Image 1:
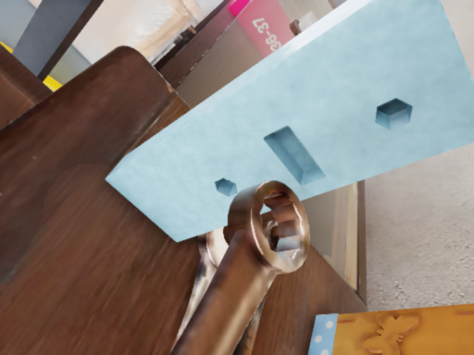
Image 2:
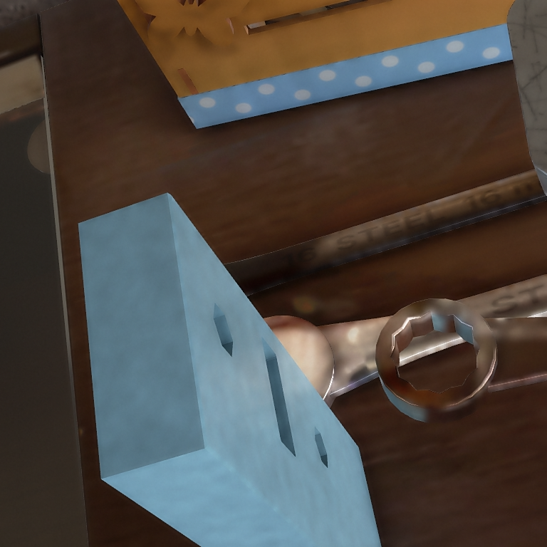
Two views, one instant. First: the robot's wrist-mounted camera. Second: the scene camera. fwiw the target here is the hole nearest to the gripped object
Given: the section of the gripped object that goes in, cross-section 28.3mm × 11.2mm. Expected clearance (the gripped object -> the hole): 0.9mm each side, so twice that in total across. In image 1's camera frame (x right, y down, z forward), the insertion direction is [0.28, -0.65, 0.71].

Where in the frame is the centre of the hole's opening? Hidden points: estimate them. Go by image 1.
(294, 157)
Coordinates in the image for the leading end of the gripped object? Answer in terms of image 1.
(285, 199)
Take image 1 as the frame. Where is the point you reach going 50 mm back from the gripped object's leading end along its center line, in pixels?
(220, 320)
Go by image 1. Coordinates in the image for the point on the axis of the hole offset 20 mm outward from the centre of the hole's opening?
(287, 189)
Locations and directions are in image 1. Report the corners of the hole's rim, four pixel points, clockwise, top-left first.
(262, 137), (287, 124), (326, 176), (301, 186)
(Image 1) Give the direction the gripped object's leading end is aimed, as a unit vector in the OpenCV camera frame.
[0.44, -0.57, 0.70]
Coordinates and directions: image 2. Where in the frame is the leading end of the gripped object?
(377, 366)
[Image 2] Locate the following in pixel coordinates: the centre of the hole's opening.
(278, 395)
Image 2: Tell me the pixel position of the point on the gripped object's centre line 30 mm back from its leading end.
(498, 353)
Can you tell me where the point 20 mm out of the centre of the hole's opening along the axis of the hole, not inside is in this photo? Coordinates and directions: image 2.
(352, 373)
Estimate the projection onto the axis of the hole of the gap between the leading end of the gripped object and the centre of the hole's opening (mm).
26.8 mm
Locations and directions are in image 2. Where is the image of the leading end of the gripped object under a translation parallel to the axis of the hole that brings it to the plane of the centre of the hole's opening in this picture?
(277, 396)
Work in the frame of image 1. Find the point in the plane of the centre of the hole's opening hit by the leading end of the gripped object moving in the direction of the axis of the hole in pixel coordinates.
(296, 154)
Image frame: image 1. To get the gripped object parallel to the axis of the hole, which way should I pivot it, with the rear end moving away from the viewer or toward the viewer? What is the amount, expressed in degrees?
Away, 2.4°
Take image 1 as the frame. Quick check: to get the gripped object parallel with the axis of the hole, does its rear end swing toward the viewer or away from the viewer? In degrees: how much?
Away, 2.4°
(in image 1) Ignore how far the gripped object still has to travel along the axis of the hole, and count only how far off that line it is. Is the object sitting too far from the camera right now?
No
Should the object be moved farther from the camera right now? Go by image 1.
Yes
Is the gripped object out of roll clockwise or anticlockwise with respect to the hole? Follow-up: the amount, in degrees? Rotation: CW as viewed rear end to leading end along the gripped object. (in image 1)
Anticlockwise, 0.1°
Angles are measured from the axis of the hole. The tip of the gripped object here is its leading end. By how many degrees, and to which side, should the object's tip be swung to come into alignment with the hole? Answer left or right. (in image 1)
10.1 degrees, left
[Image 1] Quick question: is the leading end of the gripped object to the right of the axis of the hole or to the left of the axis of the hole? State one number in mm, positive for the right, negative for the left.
0.4
